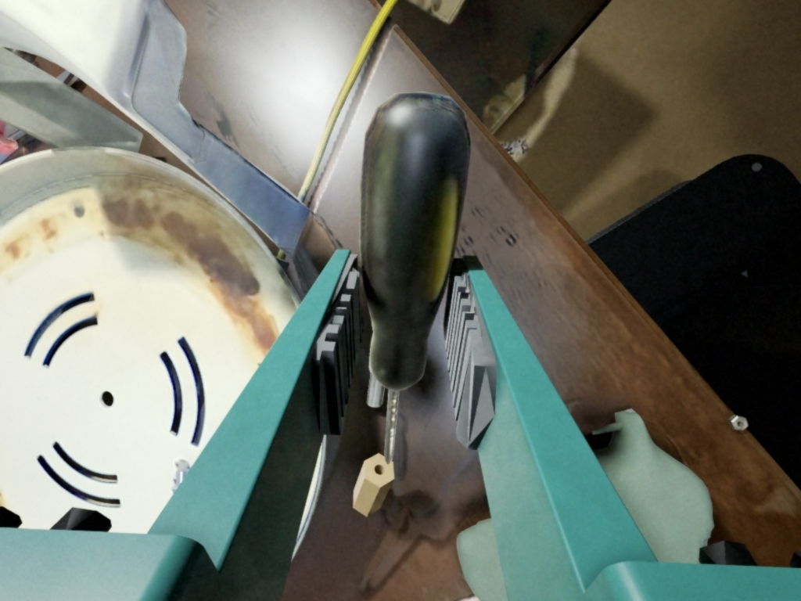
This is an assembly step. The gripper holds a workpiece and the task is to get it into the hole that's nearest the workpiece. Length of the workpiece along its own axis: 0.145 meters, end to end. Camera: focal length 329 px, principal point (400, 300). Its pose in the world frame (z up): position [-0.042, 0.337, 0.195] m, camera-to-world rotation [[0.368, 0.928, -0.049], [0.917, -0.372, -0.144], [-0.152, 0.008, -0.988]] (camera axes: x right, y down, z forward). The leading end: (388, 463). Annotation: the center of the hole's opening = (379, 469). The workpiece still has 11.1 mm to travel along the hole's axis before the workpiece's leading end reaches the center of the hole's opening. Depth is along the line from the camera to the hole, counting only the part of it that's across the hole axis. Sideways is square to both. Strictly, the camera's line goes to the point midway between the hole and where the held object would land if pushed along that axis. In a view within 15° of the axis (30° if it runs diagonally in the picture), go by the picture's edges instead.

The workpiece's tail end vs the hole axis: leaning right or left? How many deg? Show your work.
Leading end at (388, 463)
50 mm back along its center line: (396, 388)
If it were straight, that would be at (418, 395)
The difference has a component of 22.9 px left
At about 2.67 px/mm, that's 22.9 / 2.67 = 8.6 mm
Its tail end leans asin(8.6 / 50) = 10° that way, so its leading end points right
Answer: Left, 10°

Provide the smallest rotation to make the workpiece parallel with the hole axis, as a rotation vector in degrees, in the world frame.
[-4, 3, -9]

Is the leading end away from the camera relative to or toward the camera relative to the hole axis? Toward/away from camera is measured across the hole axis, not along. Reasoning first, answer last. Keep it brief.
Leading end at (388, 463), hole at (379, 469)
Gap along the axis ≈ 11.1 mm
Pushed straight in, it lands at (382, 475)
Its miss has a component of 3.4 px toward the camera
Scale that way ≈ 2.02 px/mm
Offset = 3.4 / 2.02 = 1.7 mm
Answer: Toward

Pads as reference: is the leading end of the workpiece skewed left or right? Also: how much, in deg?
Left, 3°

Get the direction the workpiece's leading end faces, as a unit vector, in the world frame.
[0.72, -0.46, -0.52]
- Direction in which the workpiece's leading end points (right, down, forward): [-0.08, 0.84, 0.54]
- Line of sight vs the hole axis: 29°
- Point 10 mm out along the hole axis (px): (383, 458)
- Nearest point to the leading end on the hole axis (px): (384, 457)
